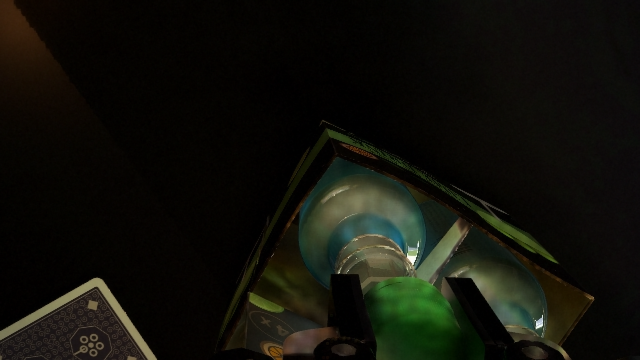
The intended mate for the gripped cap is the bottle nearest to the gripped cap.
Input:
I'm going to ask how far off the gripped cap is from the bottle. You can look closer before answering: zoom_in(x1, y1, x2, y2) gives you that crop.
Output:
zoom_in(270, 170, 460, 360)
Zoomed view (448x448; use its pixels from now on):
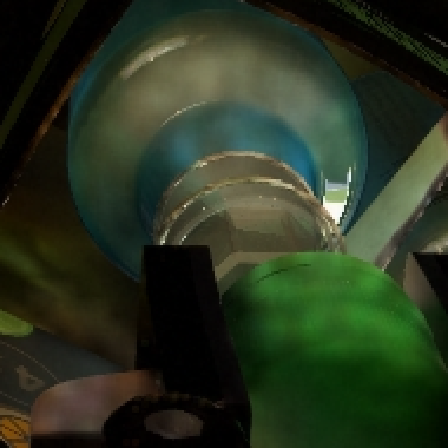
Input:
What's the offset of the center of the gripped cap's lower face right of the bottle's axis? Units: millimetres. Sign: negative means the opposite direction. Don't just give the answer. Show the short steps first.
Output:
Leading end at (310, 353), bottle at (264, 330)
Gap along the axis ≈ 9.7 mm
Pushed straight on, it lands at (298, 317)
Its miss has a component of 36.4 px right
Scale that way ≈ 8.59 px/mm
Offset = 36.4 / 8.59 = 4.2 mm
=> 4.2
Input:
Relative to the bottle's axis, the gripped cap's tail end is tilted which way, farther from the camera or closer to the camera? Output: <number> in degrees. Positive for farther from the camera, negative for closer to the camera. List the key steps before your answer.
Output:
If it were straight, the gripped cap would be seen about 26° from end-on
It's seen about 31° from end-on
Its tail end leans 31 - 26 = 5° farther from the camera, so its leading end points closer to the camera
=> 5
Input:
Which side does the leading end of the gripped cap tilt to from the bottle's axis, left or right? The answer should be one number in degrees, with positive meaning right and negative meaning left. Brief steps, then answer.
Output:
Leading end at (310, 353)
10 mm back along its center line: (326, 401)
If it were straight, that would be at (324, 394)
The difference has a component of 0.3 px right
At about 9.66 px/mm, that's 0.3 / 9.66 = 0.0 mm
Its tail end leans asin(0.0 / 10) = 0° that way
=> 0
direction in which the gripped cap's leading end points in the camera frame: [-0.04, -0.29, 0.96]
